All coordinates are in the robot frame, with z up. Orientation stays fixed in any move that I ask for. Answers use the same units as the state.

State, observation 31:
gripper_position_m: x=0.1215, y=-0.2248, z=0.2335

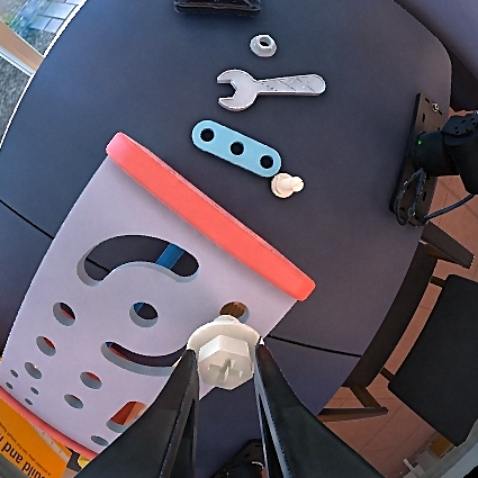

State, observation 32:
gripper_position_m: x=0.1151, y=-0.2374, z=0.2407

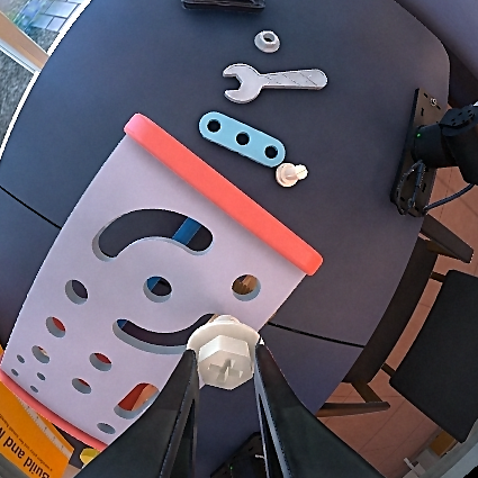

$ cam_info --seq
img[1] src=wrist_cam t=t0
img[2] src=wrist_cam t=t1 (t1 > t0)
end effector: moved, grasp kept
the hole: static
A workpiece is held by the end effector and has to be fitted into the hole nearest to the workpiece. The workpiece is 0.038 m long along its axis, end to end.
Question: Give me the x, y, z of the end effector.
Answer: x=0.1151, y=-0.2374, z=0.2407
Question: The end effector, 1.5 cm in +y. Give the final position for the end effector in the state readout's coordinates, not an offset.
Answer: x=0.1151, y=-0.2224, z=0.2407
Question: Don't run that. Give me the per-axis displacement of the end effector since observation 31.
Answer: x=-0.0064, y=-0.0126, z=0.0072
